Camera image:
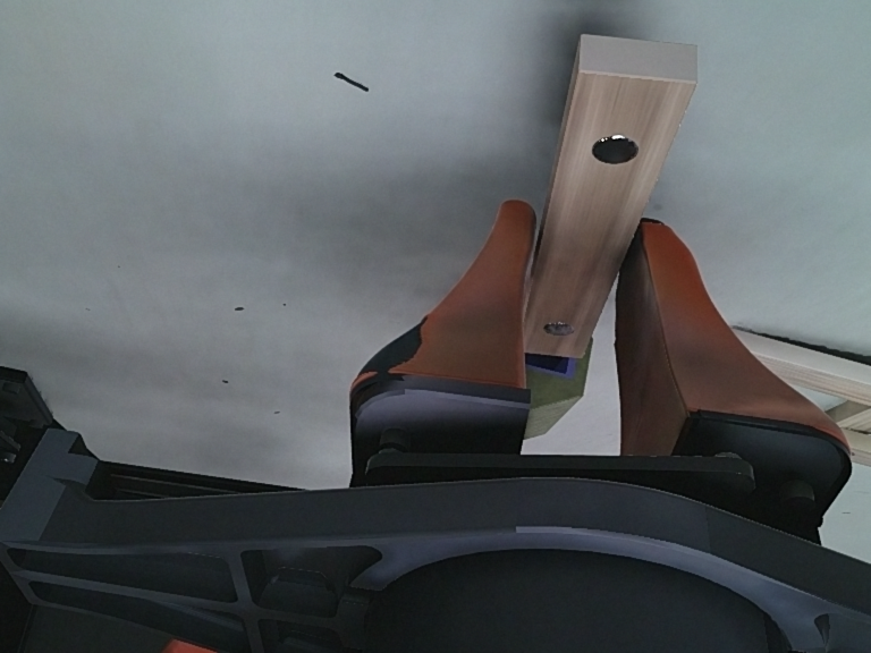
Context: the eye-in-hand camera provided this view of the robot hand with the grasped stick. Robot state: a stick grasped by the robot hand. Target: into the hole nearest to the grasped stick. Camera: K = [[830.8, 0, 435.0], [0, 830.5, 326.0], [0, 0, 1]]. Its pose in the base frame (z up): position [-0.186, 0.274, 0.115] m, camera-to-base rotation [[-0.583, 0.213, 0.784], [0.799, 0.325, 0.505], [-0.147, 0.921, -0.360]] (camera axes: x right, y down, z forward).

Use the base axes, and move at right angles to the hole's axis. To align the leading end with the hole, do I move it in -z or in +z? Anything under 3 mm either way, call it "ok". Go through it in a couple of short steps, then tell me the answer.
Move right ≈ 1.3 mm, along [-0.50, 0.86, -0.15]
Move down in the image ≈ -4.1 mm, along [-0.07, 0.13, 0.99]
z: 1.3 × -0.15 + -4.1 × 0.99 = -4.3 mm
Answer: -z

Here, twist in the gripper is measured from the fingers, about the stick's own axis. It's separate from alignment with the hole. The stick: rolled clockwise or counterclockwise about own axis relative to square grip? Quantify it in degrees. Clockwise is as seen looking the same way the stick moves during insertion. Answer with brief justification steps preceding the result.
Across its leading end, its midline runs from (517, 339) to (583, 346)
Square in the fingers, that would run from (517, 339) to (583, 347)
So it's rolled about 1° counterclockwise
Answer: 1° counterclockwise

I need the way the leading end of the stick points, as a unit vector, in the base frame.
[0.80, 0.60, 0.04]

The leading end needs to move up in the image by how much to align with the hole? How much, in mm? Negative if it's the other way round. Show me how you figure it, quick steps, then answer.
Leading end at (550, 343), hole at (537, 353)
Gap along the axis ≈ 20.4 mm
Pushed straight in, it lands at (534, 366)
Its miss has a component of 13.2 px down in the image
Scale that way ≈ 3.24 px/mm
Offset = 13.2 / 3.24 = 4.1 mm
Answer: 4.1

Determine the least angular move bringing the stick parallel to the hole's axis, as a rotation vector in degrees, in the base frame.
[-1, 2, -7]

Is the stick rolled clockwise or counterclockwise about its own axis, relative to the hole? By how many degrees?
6° counterclockwise

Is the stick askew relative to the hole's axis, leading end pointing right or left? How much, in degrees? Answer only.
6° right

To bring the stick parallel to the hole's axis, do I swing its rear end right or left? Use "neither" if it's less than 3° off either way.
Right

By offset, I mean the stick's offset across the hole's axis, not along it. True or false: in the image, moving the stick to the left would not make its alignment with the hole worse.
False

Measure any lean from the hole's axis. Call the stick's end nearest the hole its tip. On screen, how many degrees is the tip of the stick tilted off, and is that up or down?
4°, down

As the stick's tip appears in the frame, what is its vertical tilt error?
Tip tilted down
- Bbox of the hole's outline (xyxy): [504, 332, 571, 374]
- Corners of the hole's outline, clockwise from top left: (509, 332), (571, 348), (566, 374), (504, 358)
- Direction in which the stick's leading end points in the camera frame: [0.01, 0.41, 0.91]
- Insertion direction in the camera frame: [-0.10, 0.35, 0.93]
